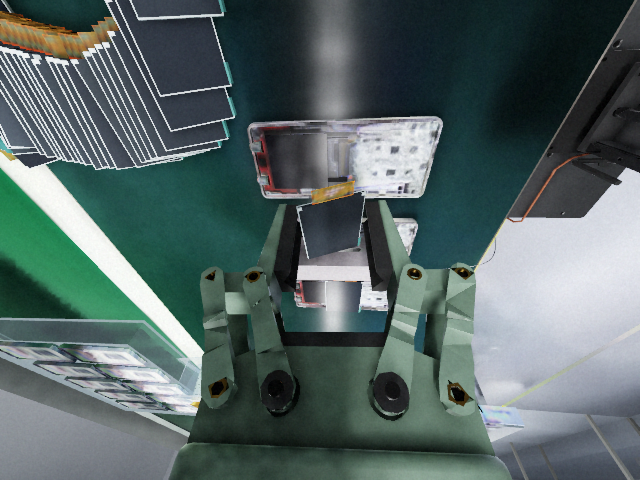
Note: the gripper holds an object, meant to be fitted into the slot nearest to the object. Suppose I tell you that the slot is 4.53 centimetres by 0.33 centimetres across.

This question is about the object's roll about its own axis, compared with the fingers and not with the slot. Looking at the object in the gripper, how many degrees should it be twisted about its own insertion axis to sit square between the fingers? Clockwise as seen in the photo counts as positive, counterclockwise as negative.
16°
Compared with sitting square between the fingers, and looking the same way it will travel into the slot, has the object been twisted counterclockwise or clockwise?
counterclockwise
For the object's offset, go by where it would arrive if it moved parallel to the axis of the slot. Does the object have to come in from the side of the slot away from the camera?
No
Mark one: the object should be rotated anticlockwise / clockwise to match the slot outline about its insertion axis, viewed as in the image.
clockwise
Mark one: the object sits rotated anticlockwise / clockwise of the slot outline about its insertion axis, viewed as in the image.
anticlockwise
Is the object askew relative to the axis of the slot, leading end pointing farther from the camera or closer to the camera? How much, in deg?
Closer, 9°
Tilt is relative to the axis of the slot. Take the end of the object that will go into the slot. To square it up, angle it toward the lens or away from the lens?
Away from the lens
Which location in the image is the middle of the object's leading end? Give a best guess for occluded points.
(334, 251)
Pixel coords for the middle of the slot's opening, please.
(333, 249)
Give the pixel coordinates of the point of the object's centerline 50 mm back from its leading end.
(332, 211)
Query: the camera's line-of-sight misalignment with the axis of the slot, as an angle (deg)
22°
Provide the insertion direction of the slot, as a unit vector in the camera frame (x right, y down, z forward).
[0.08, 0.42, 0.90]
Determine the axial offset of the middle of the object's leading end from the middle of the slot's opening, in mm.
2 mm
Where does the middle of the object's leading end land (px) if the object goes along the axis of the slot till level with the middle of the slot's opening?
(334, 252)
